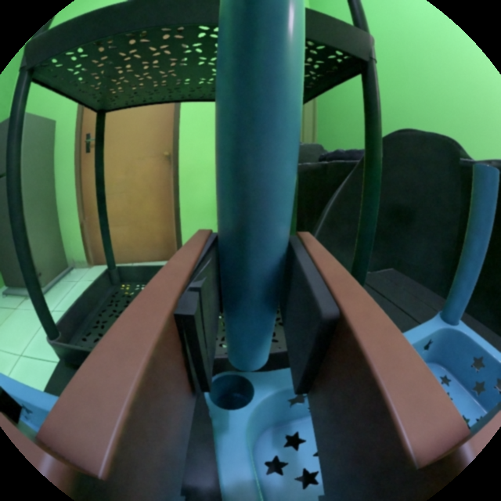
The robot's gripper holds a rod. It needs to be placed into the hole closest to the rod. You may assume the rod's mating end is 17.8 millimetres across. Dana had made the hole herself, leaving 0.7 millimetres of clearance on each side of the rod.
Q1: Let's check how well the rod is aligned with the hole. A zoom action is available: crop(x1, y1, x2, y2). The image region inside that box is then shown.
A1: crop(130, 200, 410, 480)
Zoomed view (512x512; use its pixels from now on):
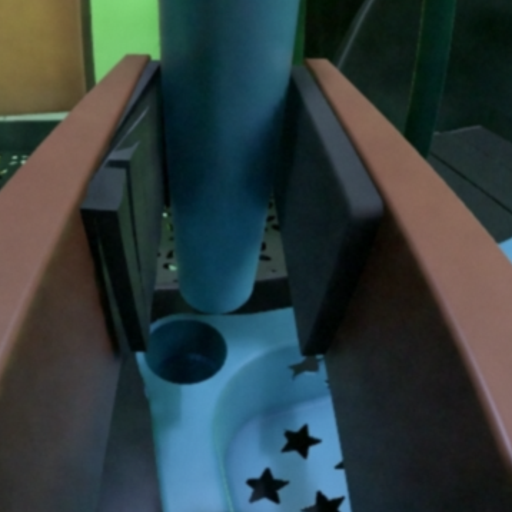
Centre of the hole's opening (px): x=185, y=349
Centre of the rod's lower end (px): x=215, y=285
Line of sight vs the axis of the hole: 32 degrees
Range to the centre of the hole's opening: 9.7 cm
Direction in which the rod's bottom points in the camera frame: [-0.03, 0.88, 0.46]
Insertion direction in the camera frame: [-0.02, 0.94, 0.33]
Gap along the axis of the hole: 10.6 mm
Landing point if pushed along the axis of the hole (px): x=215, y=311
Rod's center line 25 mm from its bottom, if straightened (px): x=217, y=202
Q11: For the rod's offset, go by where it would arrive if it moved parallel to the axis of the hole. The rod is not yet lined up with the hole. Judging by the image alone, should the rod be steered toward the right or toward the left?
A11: Toward the left
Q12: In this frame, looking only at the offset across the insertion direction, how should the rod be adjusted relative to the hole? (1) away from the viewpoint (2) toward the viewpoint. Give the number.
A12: 2
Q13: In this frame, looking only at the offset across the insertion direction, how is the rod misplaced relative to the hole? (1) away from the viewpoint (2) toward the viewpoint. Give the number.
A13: 1
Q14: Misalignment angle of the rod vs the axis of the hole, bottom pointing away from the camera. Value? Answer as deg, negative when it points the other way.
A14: 8
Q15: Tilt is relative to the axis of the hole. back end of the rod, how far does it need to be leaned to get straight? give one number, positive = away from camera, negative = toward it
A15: +8°
